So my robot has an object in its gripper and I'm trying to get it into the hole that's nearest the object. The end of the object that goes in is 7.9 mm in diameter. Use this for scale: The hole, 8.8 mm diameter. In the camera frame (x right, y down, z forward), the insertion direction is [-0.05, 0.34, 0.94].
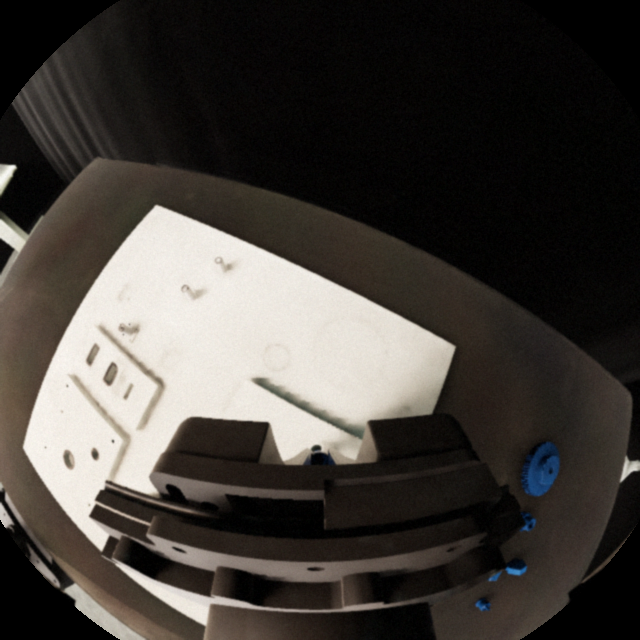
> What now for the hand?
Shift the object 1 mm left and 1 mm up in the image. Then guide it straight in.
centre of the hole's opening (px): [316, 450]
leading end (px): [318, 454]
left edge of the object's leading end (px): [312, 454]
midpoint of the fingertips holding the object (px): [318, 453]
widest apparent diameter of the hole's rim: 12 px
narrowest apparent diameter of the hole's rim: 11 px
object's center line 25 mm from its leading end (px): [319, 461]
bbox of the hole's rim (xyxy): [310, 444, 322, 456]
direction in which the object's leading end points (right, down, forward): [-0.04, 0.35, 0.94]
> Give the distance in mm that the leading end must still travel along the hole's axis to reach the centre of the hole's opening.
Can't tell exactly from nearly end-on: about 0 to 21 mm. A side view would help.
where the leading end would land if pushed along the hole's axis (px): [317, 452]
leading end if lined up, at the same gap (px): [317, 452]
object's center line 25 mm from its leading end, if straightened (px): [319, 461]
